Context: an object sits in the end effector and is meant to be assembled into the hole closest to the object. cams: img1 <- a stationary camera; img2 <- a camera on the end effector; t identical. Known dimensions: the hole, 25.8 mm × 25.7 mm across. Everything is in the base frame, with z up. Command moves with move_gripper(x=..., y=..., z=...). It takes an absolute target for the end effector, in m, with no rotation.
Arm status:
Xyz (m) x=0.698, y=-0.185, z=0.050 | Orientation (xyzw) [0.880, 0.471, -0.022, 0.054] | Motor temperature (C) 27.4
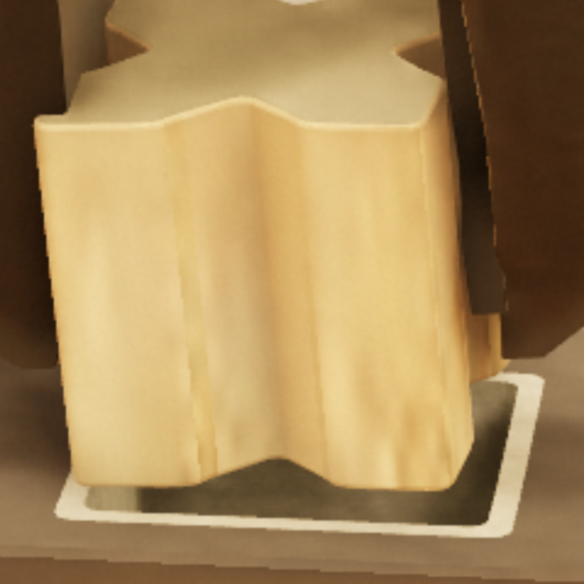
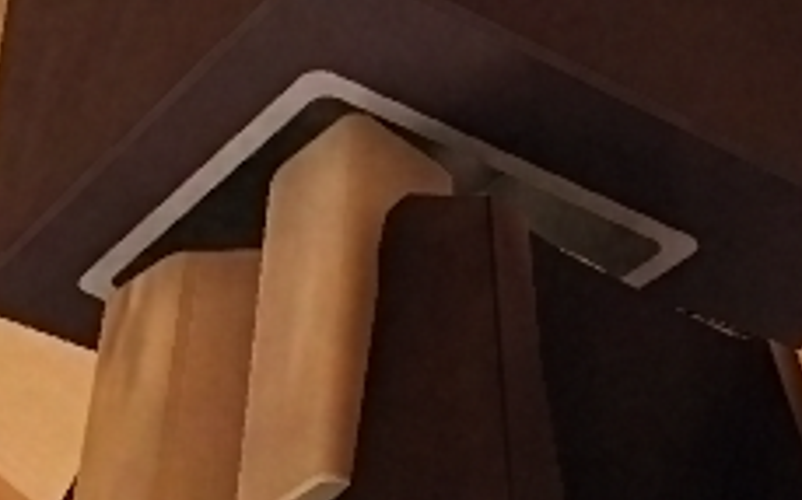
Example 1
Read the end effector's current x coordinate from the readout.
0.698
